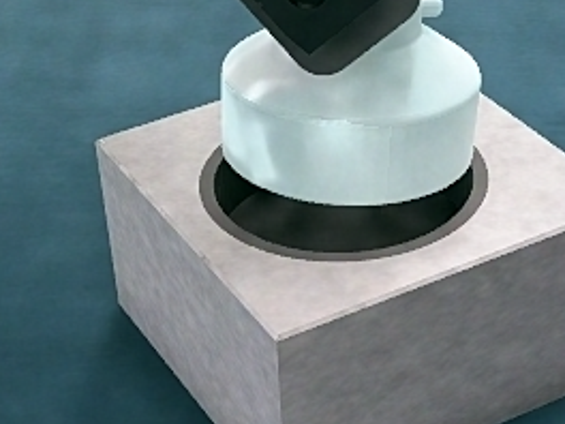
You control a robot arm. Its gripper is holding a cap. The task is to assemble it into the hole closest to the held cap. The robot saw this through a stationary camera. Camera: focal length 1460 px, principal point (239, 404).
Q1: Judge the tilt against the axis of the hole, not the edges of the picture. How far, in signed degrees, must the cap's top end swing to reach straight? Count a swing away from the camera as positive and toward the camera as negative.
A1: -6°

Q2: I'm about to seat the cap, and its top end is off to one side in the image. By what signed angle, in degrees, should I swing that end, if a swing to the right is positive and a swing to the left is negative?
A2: -4°

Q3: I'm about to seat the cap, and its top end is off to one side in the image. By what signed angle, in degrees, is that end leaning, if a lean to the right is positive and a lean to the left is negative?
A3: 4°

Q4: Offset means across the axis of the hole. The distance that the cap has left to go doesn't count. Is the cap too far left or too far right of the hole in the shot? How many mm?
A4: Right, 0.7 mm

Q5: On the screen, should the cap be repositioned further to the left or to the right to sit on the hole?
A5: It should be repositioned further to the left.

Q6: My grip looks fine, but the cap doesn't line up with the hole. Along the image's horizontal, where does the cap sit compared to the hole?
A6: To the right of it.

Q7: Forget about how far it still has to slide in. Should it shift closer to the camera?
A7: Yes

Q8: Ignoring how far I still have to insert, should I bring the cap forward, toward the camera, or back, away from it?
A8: I should bring it forward.

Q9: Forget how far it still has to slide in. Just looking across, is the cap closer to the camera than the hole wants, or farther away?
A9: farther away
